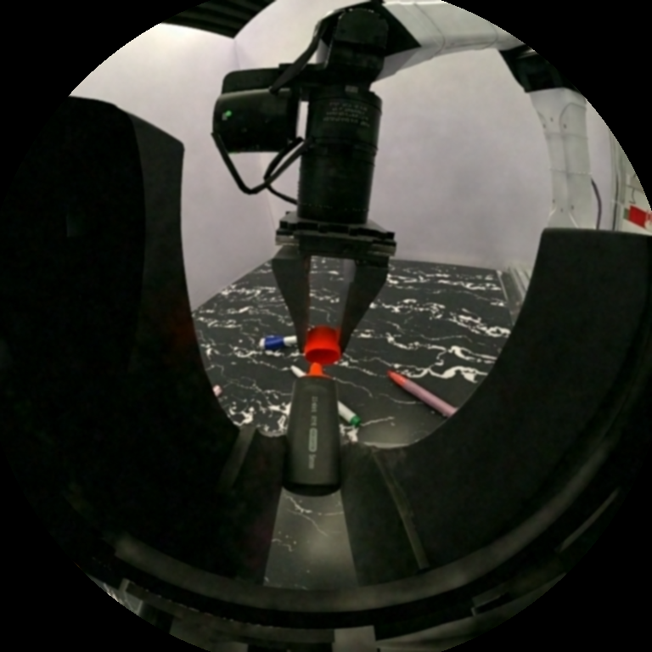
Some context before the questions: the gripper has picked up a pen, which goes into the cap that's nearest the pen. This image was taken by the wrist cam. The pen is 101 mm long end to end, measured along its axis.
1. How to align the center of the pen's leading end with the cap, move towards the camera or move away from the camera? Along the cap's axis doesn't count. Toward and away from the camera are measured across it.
Towards
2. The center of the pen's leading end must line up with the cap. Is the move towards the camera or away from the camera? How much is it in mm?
Towards, 1.6 mm
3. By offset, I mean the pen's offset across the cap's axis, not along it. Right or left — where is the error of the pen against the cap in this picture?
Left
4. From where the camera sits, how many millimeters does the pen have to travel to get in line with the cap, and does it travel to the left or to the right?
4.3 mm, to the right
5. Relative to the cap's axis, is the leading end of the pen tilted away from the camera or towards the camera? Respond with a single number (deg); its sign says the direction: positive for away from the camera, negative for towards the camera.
10.0
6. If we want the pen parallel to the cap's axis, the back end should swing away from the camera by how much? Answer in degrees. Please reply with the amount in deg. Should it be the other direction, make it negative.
10.0
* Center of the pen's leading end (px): (316, 363)
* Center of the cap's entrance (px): (322, 356)
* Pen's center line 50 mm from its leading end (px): (314, 409)
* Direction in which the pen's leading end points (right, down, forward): [-0.01, -0.38, 0.93]
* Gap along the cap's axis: 6.0 mm
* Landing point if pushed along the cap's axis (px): (316, 358)
